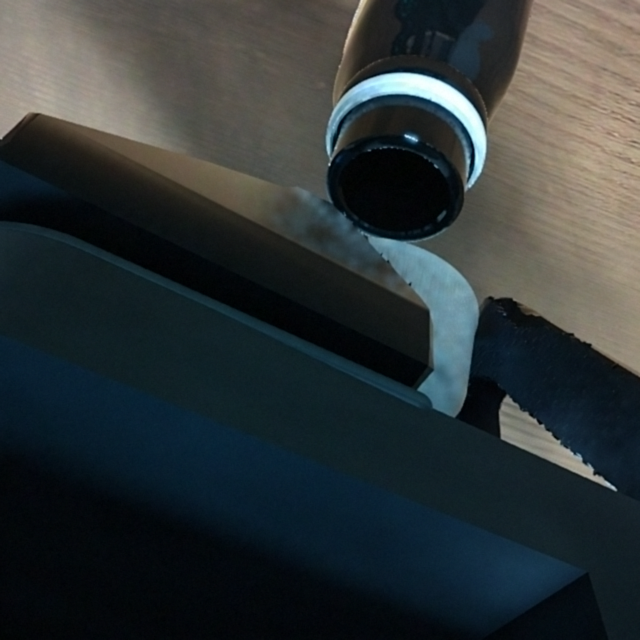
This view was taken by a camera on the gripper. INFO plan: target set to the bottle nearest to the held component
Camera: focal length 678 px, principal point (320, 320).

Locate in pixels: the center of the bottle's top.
(393, 194)
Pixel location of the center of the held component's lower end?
(381, 305)
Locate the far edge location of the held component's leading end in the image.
(368, 358)
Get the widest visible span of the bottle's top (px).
141
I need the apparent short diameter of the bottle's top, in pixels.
107
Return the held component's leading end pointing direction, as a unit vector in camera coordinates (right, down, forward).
[0.23, -0.77, 0.60]
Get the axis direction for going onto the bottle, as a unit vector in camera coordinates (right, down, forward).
[0.22, -0.77, 0.59]
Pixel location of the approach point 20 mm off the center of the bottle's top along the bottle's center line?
(373, 279)
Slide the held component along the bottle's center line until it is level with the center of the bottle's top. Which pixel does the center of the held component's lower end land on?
(403, 205)
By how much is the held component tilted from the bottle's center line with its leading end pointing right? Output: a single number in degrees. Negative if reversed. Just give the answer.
1
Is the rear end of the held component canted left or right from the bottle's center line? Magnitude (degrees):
1 degree left
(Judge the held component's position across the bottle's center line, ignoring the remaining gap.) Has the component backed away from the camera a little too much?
Yes
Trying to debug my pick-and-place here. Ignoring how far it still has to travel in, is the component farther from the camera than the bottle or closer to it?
Farther
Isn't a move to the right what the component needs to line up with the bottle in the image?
No
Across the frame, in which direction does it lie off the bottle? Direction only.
right
